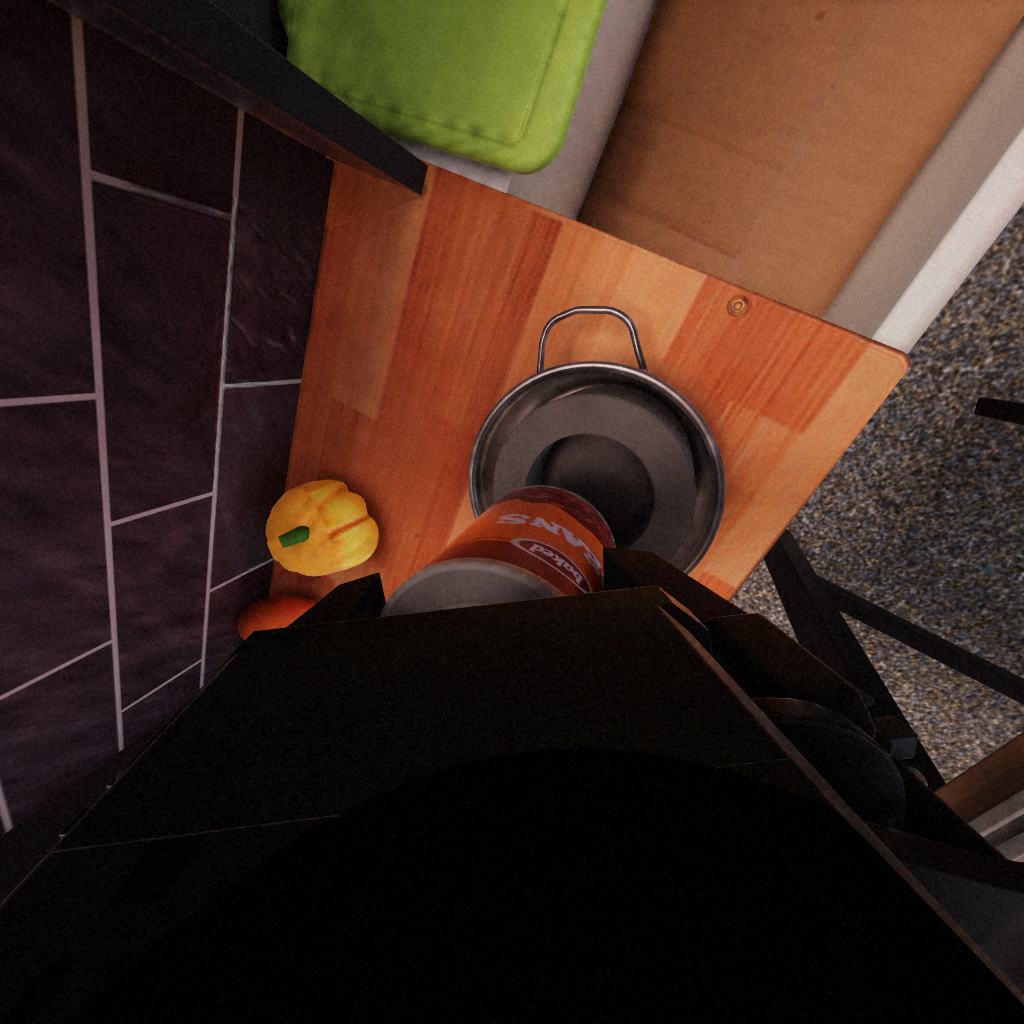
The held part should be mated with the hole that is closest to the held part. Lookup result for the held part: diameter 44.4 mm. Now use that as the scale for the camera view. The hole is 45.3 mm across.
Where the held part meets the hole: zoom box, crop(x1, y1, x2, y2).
crop(430, 360, 720, 650)
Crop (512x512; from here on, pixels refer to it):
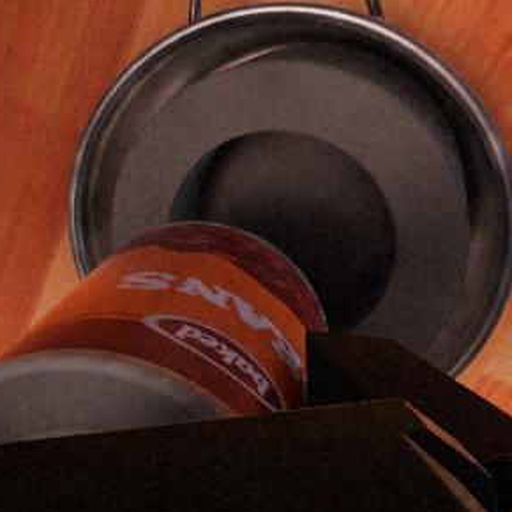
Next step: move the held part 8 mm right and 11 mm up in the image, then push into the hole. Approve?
No. Swing the held part's back end 5° left and 4° down in the image, pivoting on its leading end. Then make that move, and slide it straight in.
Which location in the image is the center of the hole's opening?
(275, 244)
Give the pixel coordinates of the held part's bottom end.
(201, 342)
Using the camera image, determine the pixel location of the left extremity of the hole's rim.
(166, 232)
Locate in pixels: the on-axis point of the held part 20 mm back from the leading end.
(177, 389)
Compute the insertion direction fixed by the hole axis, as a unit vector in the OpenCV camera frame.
[0.34, -0.32, 0.88]
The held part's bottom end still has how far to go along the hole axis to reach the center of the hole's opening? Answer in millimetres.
25 mm
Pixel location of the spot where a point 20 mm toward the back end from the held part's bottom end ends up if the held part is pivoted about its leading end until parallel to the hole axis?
(166, 395)
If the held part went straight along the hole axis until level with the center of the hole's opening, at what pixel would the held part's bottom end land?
(234, 292)
